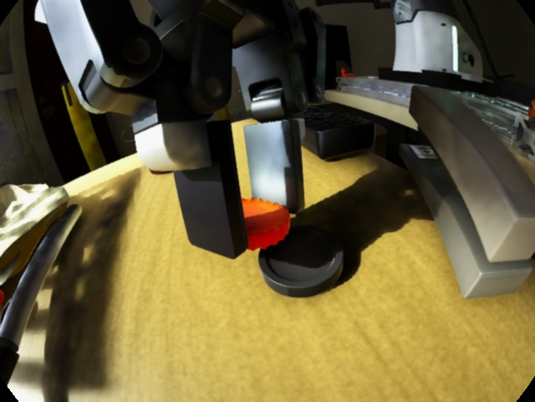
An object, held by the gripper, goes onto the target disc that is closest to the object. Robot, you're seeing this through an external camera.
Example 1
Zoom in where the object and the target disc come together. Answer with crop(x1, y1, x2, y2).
crop(120, 140, 360, 380)
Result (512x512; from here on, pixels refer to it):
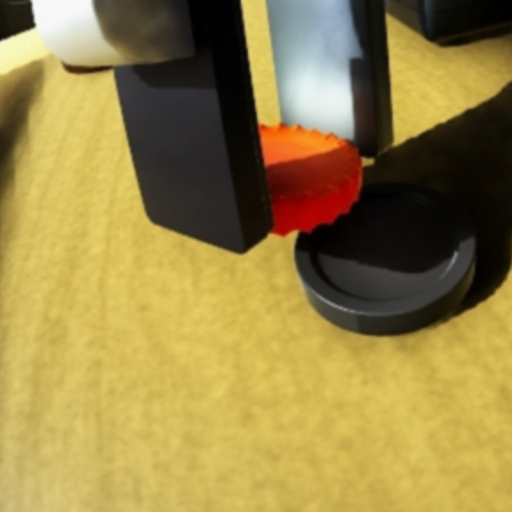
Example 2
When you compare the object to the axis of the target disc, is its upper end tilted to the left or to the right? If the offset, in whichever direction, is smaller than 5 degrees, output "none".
Right
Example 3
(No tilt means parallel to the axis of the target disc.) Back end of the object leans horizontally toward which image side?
Right
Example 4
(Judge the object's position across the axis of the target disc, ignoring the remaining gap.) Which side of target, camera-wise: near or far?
Far.
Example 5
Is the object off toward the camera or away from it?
away
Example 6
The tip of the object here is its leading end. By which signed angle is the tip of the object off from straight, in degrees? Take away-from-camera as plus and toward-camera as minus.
-9°
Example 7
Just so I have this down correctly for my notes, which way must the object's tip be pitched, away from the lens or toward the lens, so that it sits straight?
Away
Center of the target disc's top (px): (384, 239)
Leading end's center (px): (270, 188)
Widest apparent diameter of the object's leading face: 180 px
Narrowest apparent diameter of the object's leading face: 89 px
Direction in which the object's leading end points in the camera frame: [0.01, 0.93, 0.38]
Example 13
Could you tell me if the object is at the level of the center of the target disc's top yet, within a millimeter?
No
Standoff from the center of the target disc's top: 8.5 mm
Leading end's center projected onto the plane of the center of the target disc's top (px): (280, 222)
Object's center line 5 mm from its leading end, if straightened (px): (264, 166)
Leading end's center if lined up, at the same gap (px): (380, 203)
